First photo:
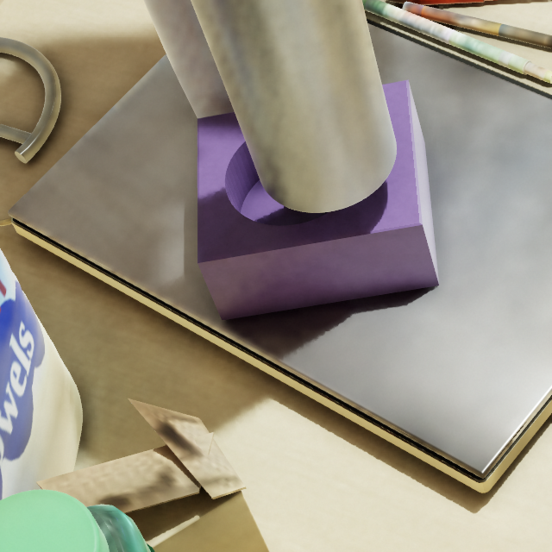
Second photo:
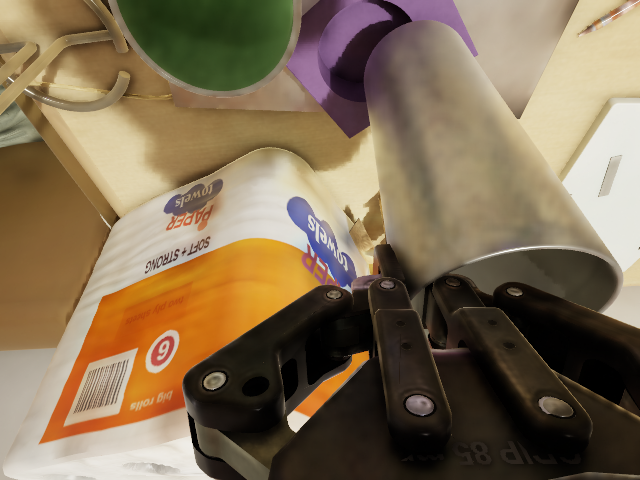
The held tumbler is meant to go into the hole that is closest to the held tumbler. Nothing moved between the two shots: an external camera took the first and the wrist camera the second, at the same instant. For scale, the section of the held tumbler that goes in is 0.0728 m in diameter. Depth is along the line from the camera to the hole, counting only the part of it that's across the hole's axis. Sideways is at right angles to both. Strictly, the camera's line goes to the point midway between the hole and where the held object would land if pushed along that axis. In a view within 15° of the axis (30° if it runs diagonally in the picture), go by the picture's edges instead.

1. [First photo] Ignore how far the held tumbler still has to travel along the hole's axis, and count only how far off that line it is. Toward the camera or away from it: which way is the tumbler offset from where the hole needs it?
Toward
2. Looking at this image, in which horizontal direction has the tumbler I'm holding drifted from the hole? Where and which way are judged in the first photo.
To the right.
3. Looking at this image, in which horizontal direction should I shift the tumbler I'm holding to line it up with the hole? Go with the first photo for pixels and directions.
To the left.
